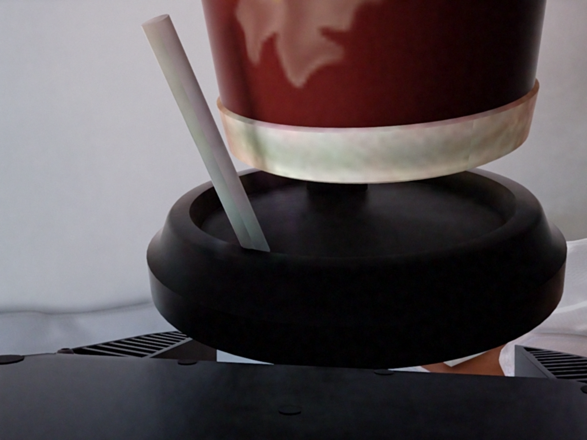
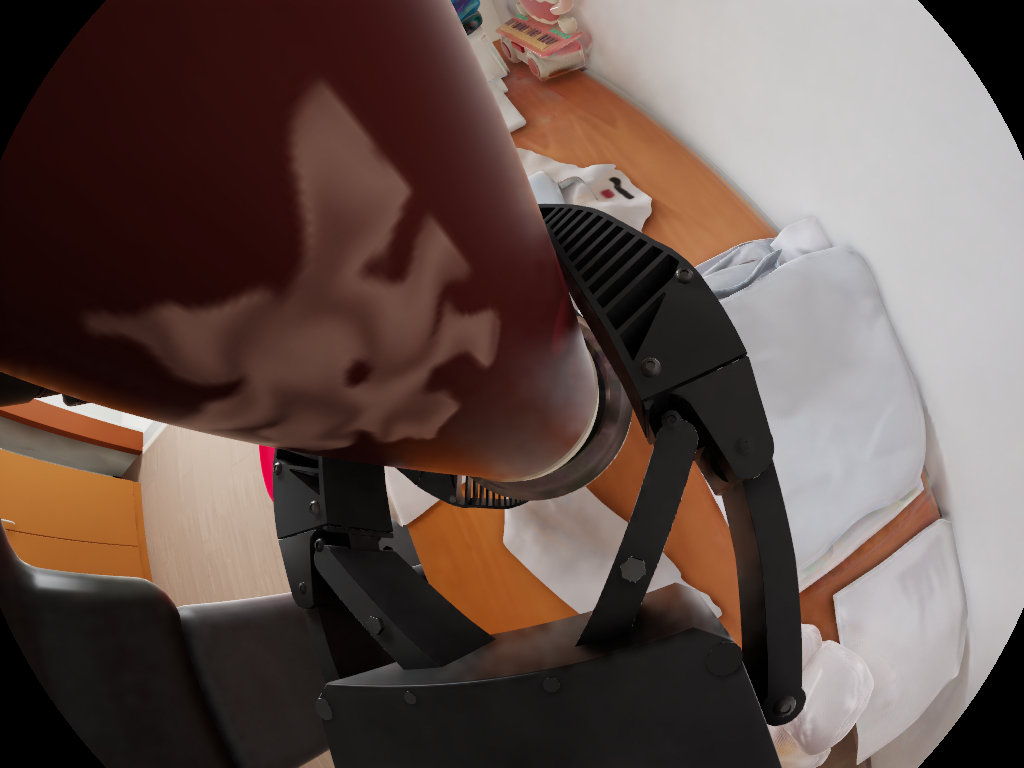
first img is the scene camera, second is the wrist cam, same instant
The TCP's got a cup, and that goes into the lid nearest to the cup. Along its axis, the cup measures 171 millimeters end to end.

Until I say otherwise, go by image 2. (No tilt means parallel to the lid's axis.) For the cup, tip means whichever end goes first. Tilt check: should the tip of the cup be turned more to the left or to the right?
left

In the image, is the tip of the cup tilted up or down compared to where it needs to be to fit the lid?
down

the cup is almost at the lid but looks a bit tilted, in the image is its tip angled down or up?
its tip is angled down.

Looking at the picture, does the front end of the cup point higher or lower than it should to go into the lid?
lower

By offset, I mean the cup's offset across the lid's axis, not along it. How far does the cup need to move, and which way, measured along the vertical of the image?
6.0 mm toward the top

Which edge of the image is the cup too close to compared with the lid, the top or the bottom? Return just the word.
bottom
